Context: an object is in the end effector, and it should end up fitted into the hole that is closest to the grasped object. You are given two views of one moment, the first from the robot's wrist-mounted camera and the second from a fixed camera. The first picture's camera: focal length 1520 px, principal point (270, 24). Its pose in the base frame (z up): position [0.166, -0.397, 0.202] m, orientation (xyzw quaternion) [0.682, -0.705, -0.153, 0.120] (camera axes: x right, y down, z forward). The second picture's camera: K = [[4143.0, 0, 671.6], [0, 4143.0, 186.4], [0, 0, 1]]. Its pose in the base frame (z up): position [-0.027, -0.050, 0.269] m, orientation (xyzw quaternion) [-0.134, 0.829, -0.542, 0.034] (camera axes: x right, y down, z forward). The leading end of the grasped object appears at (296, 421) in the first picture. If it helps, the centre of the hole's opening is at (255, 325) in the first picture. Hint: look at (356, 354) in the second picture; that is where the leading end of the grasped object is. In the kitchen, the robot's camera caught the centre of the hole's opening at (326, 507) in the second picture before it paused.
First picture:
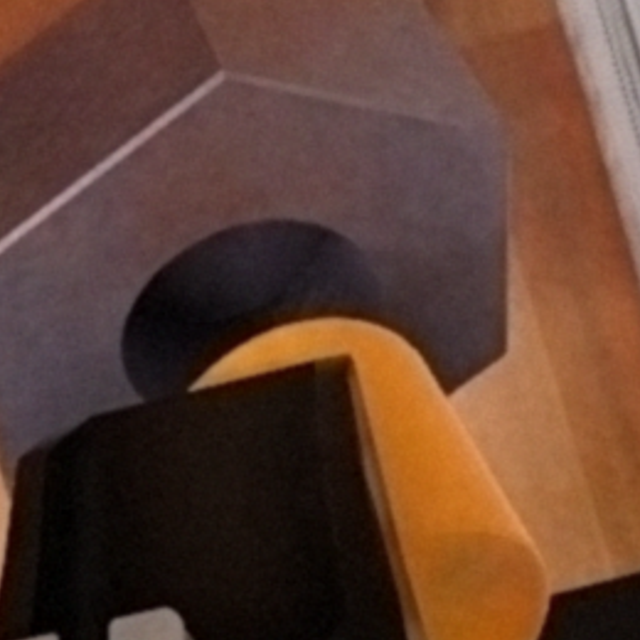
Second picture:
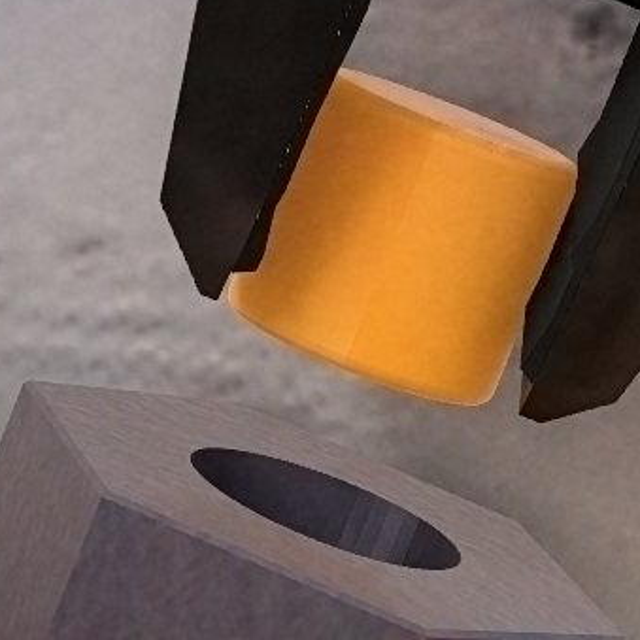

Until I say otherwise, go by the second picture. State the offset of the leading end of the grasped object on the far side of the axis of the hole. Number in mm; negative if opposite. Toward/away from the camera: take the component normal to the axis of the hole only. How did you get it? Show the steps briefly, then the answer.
The second picture: leading end at (356, 354), hole at (326, 507)
The first picture: leading end at (296, 421), hole at (255, 325)
Let g be the gap along the axis, d the offset away from the second picture's camera, and s the offset to the right in the second picture
s ≈ -2.8 mm
In the second picture it looks 14.7 mm out along the axis: 0.97 g + 0.23 d = 14.7
In the first picture it looks 0.1 mm across the axis (right is positive): 1.0 d - 0.06 s = 0.1
Solving: g = 15.2 mm, d = -0.1 mm
Final answer: -0.1

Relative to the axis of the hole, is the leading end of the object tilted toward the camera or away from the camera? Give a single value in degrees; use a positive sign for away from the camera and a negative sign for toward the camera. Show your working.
Leading end at (356, 354)
20 mm back along its center line: (432, 162)
If it were straight, that would be at (433, 164)
The difference has a component of 1.5 px away from the camera
At about 1.55 px/mm, that's 1.5 / 1.55 = 1.0 mm
Its tail end leans asin(1.0 / 20) = 3° that way, so its leading end points toward the camera
Final answer: -3
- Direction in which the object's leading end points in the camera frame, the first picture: [-0.34, -0.53, 0.78]
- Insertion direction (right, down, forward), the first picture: [-0.30, -0.55, 0.78]
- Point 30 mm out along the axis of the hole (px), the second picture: (440, 224)
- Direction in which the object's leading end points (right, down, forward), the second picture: [-0.37, 0.92, 0.08]
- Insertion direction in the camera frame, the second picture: [-0.38, 0.92, 0.13]
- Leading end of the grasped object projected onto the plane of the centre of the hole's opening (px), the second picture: (299, 496)
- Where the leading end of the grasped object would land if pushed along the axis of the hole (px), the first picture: (248, 307)

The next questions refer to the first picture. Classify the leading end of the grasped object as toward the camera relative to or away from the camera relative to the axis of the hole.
Toward

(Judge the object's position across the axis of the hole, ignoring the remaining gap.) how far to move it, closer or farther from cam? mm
farther, 2.8 mm
